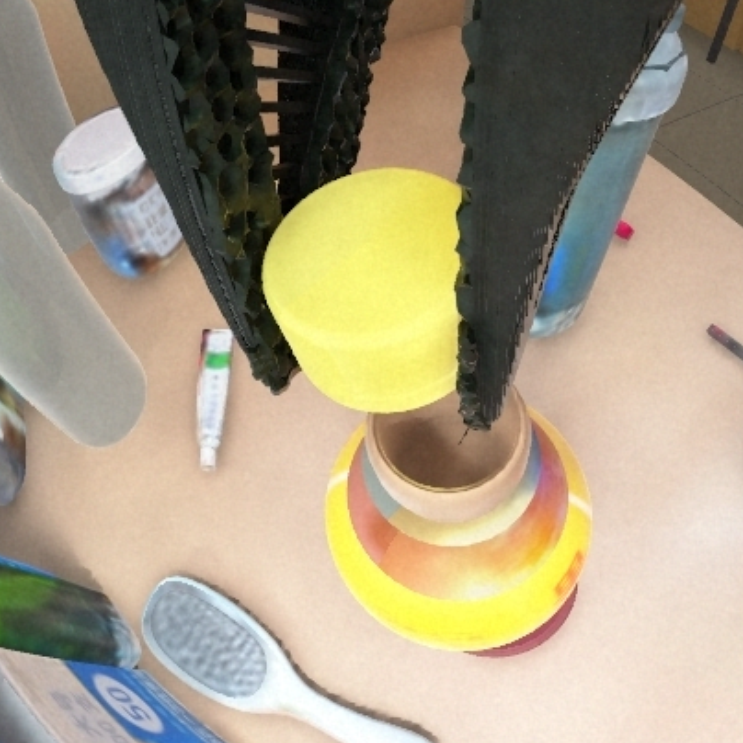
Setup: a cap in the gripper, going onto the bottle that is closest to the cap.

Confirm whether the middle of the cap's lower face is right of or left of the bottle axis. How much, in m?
left, 0.0057 m

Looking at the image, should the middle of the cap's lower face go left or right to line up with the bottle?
right

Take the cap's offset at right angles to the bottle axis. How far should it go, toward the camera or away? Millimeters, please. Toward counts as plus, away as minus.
+12.2 mm

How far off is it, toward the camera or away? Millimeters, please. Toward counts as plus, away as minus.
-12.2 mm

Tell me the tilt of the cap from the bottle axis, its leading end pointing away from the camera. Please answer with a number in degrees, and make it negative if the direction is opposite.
0

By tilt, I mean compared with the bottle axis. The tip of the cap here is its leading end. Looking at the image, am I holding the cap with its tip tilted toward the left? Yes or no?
No

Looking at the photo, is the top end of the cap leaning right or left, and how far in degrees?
Left, 4°
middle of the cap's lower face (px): (393, 318)
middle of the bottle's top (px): (446, 420)
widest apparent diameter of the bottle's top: 159 px
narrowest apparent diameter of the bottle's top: 144 px
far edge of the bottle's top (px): (434, 351)
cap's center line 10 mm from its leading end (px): (380, 275)
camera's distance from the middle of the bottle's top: 8.5 cm
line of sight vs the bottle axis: 25°

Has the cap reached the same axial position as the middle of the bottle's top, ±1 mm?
no
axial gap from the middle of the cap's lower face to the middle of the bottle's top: 0.0115 m
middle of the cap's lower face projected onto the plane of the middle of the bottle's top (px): (401, 358)
